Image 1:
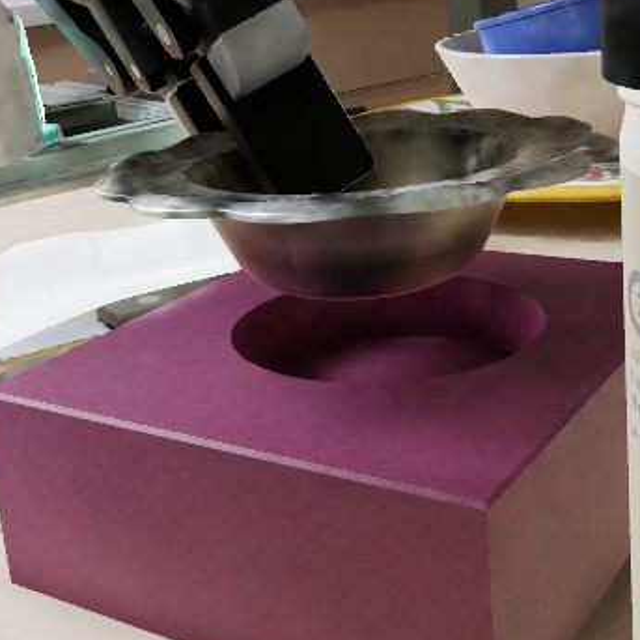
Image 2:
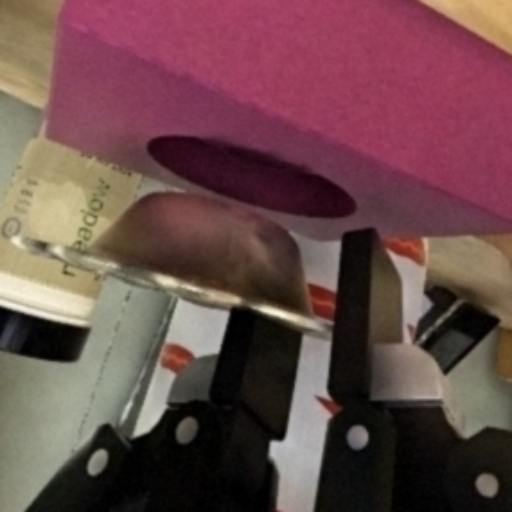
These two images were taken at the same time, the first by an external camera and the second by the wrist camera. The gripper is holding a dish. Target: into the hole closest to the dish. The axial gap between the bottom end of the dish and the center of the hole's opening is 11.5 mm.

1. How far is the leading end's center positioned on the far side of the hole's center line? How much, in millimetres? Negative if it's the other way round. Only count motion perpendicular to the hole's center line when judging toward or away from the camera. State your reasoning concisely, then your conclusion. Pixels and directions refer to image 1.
Image 1: leading end at (363, 272), hole at (386, 321)
Image 2: leading end at (221, 213), hole at (249, 181)
Let g be the gap along the axis, d the offset away from image 1's camera, and s the offset to the right in image 1
s ≈ -3.8 mm
In image 1 it looks 9.5 mm out along the axis: 0.94 g + 0.34 d = 9.5
In image 2 it looks -4.7 mm across the axis (right is positive): 0.97 d + 0.23 s = -4.7
Solving: g = 11.5 mm, d = -3.9 mm
Answer: -3.9
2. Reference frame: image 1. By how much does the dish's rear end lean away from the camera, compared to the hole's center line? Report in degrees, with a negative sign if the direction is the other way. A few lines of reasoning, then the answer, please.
If it were straight, the dish would be seen about 73° from end-on
It's seen about 74° from end-on
Its rear end leans 74 - 73 = 1° away from the camera, so its leading end points towards the camera
Answer: 1
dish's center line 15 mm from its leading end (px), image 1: (356, 195)
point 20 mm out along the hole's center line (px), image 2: (228, 249)
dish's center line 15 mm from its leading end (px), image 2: (205, 267)
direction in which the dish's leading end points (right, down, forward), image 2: [0.27, -0.92, 0.29]
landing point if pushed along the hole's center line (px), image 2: (234, 174)
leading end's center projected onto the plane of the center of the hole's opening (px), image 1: (367, 329)
